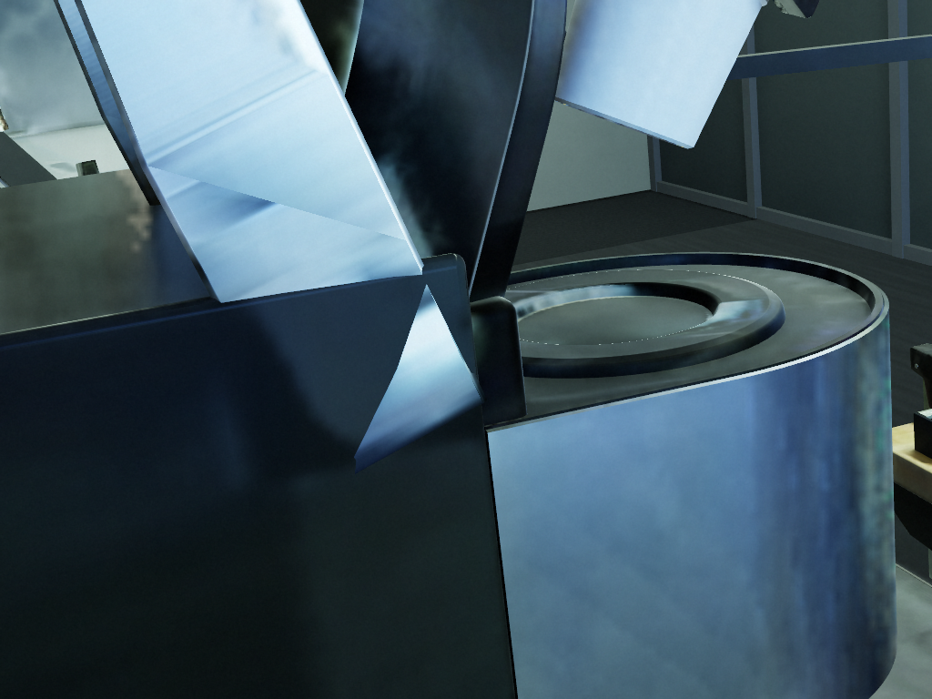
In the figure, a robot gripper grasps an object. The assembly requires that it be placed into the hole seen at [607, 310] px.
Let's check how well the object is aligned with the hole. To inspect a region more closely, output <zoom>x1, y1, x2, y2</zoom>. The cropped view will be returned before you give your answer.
<zoom>250, 0, 790, 540</zoom>
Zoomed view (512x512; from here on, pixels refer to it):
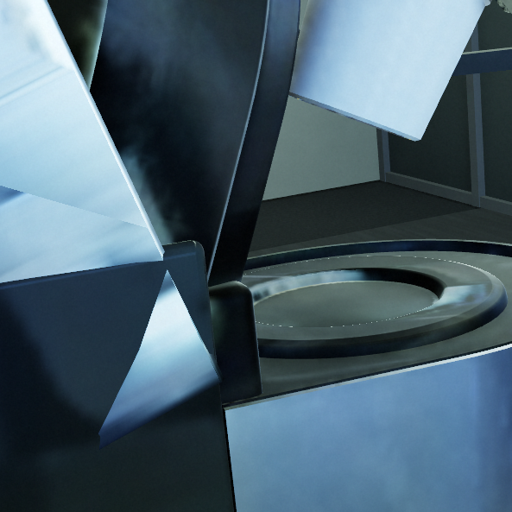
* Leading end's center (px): (351, 118)
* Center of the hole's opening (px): (338, 294)
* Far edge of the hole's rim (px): (337, 268)
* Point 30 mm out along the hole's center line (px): (329, 180)
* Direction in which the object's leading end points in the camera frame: [-0.34, 0.92, 0.18]
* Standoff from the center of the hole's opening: 44 mm
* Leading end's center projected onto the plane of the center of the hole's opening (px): (363, 284)
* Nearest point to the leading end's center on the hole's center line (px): (324, 124)
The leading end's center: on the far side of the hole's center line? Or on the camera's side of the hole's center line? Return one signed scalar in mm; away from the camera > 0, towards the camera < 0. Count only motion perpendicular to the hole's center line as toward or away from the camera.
7
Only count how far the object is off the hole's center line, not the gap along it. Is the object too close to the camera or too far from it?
Too far
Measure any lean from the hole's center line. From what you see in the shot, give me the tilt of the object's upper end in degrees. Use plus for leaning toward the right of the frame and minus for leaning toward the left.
25°
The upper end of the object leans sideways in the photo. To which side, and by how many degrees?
Right, 25°
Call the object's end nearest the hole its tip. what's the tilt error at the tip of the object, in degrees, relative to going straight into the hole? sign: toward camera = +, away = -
+8°
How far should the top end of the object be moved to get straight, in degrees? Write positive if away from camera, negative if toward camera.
-8°
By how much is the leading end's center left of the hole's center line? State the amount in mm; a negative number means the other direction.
-7
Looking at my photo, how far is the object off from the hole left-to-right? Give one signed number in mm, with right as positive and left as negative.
+7 mm
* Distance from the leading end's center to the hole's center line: 10 mm
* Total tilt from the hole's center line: 26 degrees
